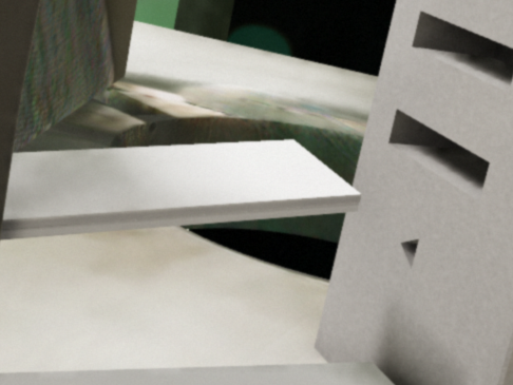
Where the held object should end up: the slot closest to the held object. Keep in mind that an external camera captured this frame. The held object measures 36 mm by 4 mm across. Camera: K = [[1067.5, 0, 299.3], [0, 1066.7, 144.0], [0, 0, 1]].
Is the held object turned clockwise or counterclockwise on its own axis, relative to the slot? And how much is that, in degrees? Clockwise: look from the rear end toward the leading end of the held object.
clockwise, 1°

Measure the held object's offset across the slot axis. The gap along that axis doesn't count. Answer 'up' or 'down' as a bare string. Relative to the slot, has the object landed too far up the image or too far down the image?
down

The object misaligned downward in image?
Yes

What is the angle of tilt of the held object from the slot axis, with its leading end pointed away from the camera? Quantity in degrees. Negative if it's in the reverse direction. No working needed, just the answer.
-3

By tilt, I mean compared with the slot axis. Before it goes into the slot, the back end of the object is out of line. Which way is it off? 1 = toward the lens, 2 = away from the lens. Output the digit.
2

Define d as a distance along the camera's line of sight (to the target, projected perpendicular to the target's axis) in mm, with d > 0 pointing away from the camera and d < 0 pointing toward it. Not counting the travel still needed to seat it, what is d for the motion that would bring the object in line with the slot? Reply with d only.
-2.2

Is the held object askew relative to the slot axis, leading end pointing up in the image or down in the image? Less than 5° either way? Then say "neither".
up

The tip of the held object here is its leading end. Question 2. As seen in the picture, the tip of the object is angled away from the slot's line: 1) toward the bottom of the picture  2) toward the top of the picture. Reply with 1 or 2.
2
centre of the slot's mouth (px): (435, 152)
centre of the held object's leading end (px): (324, 173)
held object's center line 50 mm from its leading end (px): (110, 186)
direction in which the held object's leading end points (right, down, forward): [0.91, -0.04, 0.42]
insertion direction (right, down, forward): [0.88, 0.07, 0.47]
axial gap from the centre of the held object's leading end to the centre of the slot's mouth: 28.9 mm
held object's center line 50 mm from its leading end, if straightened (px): (114, 159)
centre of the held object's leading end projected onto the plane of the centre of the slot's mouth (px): (428, 180)
